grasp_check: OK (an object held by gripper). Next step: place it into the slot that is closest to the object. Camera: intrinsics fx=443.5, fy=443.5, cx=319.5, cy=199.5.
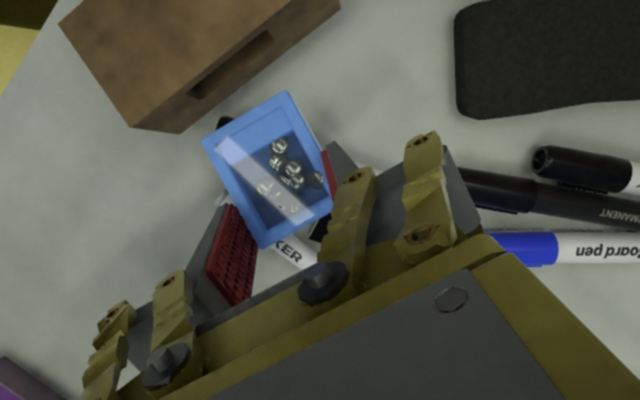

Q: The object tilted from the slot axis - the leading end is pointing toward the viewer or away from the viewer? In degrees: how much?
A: Away, 1°

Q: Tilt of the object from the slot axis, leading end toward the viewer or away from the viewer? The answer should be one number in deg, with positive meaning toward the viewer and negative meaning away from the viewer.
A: -1

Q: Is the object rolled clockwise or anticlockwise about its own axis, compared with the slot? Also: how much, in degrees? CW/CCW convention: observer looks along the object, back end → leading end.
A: Clockwise, 3°

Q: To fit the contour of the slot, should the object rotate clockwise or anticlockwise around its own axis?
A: Anticlockwise

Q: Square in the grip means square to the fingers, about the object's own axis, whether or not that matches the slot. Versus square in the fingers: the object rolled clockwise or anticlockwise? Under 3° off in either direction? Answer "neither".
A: neither
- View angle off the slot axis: 70°
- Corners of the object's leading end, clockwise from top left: [198, 139], [285, 87], [292, 96], [212, 143]
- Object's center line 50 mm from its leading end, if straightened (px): [312, 210]

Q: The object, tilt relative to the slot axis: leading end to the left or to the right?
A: Right

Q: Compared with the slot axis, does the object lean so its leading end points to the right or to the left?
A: Right
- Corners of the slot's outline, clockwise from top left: [183, 94], [265, 28], [276, 41], [201, 100]
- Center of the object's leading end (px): [246, 117]
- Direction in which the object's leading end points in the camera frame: [-0.48, -0.88, 0.02]
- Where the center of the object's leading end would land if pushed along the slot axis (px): [218, 75]
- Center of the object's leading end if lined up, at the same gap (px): [260, 108]

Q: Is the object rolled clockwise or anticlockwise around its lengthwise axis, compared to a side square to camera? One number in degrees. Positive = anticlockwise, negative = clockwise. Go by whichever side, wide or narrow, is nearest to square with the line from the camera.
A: 9

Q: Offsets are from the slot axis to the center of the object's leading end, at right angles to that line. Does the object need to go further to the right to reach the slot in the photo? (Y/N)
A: Y
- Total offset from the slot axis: 7.0 mm
